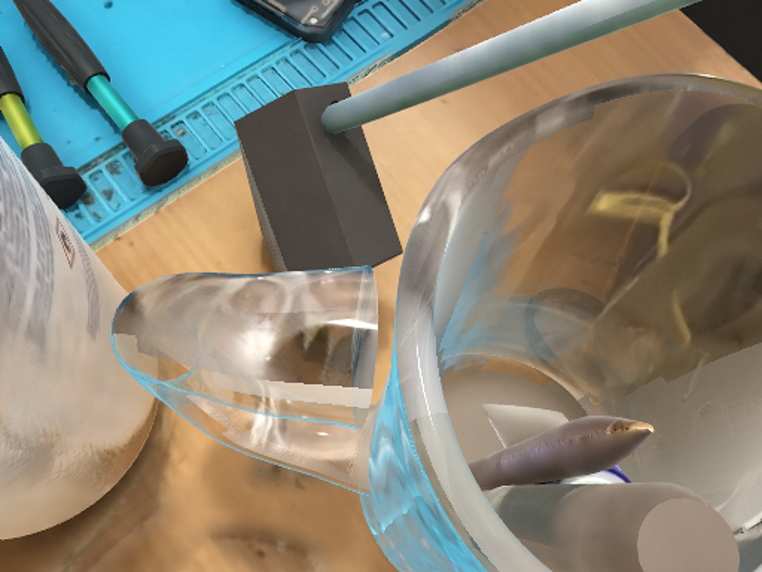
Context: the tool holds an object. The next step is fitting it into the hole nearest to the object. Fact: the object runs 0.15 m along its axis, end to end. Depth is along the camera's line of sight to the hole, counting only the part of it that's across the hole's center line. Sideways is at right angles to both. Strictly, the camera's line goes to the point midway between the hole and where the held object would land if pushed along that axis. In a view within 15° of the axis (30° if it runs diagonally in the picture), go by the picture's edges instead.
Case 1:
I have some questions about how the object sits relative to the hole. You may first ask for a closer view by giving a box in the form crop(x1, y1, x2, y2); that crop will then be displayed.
crop(230, 0, 420, 190)
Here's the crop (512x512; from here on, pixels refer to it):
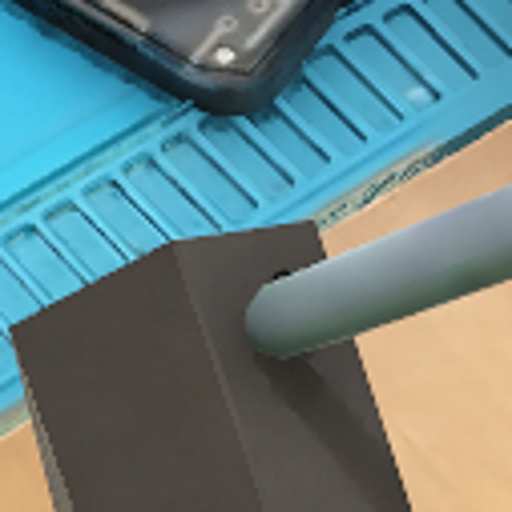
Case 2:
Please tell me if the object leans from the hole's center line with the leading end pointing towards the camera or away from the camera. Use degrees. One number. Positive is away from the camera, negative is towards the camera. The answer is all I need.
+10
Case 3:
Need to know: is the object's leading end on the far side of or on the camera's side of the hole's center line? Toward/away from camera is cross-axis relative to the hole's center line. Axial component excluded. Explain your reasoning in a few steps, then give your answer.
Leading end at (259, 328), hole at (294, 315)
Gap along the axis ≈ 0.4 mm
Pushed straight in, it lands at (256, 329)
Its miss has a component of 40.8 px towards the camera
Scale that way ≈ 7.82 px/mm
Offset = 40.8 / 7.82 = 5.2 mm
So: Camera's side
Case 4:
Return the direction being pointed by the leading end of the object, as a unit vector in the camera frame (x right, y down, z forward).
[-0.63, 0.04, 0.78]
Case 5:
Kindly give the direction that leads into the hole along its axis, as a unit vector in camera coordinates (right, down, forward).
[-0.73, 0.15, 0.67]
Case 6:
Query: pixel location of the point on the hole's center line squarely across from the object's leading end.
(298, 314)
